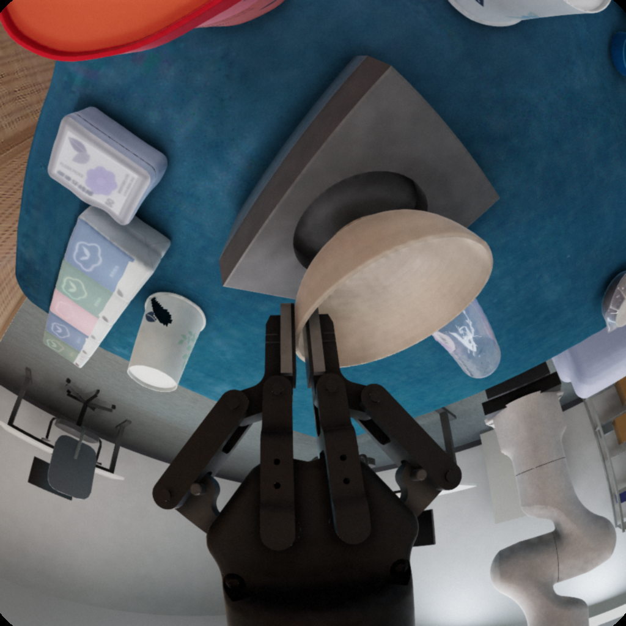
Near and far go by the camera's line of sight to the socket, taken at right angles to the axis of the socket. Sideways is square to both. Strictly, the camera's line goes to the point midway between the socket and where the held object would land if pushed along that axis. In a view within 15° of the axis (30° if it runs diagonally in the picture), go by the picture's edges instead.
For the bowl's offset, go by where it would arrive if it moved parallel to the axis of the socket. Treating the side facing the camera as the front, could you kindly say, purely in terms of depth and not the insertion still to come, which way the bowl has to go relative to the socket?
Toward the front
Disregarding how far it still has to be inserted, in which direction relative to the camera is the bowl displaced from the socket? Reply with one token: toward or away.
away
